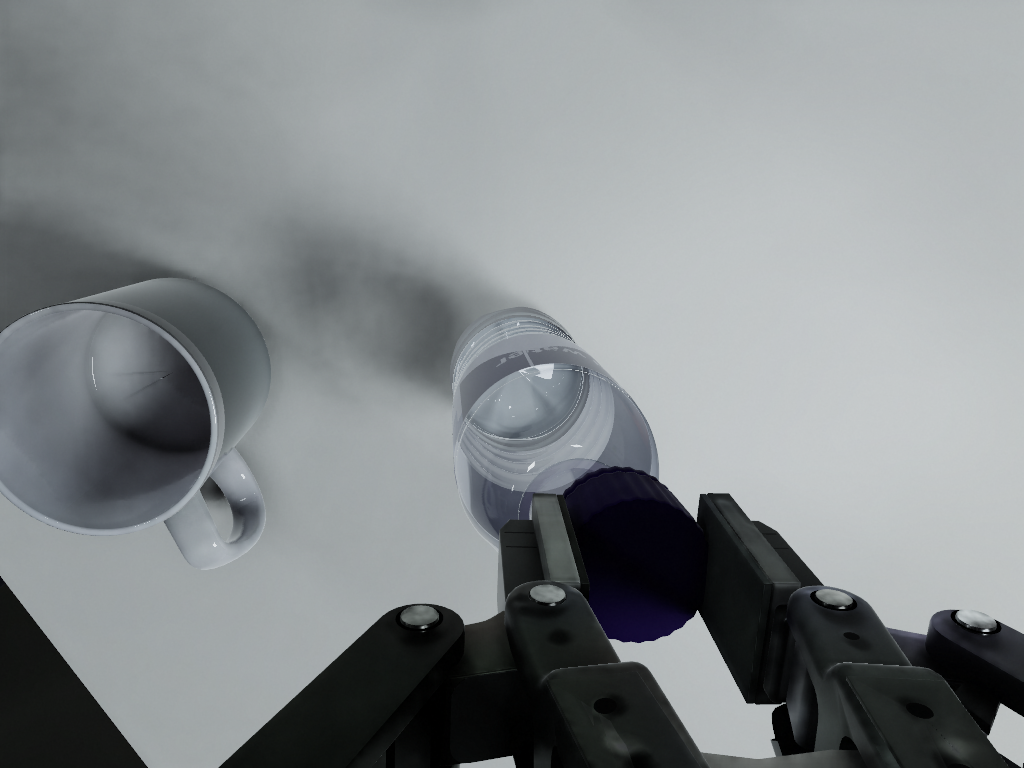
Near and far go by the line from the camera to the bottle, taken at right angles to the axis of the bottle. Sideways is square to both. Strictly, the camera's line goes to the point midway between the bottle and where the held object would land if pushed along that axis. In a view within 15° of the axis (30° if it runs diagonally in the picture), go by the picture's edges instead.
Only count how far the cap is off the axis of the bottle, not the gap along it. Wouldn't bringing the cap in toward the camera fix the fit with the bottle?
No

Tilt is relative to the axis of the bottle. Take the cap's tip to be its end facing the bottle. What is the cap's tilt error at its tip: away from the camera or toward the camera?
The tip is off by 4.4° away from the camera.

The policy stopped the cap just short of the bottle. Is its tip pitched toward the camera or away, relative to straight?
Its tip is pitched away from the camera.

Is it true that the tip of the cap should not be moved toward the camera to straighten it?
No

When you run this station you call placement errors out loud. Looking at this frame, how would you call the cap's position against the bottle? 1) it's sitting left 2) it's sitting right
2

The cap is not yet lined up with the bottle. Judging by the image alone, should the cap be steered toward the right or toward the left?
Toward the left
